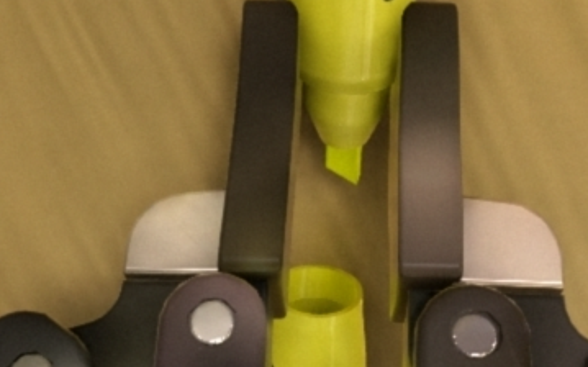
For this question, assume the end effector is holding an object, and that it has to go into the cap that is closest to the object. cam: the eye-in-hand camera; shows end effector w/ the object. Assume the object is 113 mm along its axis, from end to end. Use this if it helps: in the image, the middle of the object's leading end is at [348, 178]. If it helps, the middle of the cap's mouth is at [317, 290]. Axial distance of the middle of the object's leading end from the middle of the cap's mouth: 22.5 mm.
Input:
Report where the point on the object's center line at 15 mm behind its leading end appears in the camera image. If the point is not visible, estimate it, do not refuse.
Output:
[352, 94]
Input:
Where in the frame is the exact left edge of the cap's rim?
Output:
[276, 287]
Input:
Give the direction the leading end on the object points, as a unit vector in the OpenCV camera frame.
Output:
[-0.01, 0.81, 0.58]
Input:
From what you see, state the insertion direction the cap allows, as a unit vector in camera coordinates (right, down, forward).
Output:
[-0.03, 0.90, 0.43]
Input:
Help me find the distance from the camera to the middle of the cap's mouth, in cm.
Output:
16.5 cm
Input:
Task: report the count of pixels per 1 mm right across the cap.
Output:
6.2
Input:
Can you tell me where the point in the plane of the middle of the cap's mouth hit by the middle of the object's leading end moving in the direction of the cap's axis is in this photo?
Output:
[341, 303]
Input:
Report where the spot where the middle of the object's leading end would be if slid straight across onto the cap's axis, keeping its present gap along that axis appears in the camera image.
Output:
[322, 166]
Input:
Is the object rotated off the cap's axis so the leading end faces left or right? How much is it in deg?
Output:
1° right
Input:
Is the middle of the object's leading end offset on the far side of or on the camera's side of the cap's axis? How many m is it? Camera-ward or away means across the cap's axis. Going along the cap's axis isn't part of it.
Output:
0.003 m to the camera's side
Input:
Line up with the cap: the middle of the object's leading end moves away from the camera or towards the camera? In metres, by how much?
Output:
0.003 m away
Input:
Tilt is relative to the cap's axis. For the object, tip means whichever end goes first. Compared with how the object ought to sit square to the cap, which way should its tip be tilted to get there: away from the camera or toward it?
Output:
Toward it
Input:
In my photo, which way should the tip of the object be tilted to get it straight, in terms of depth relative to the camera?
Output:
Toward the camera
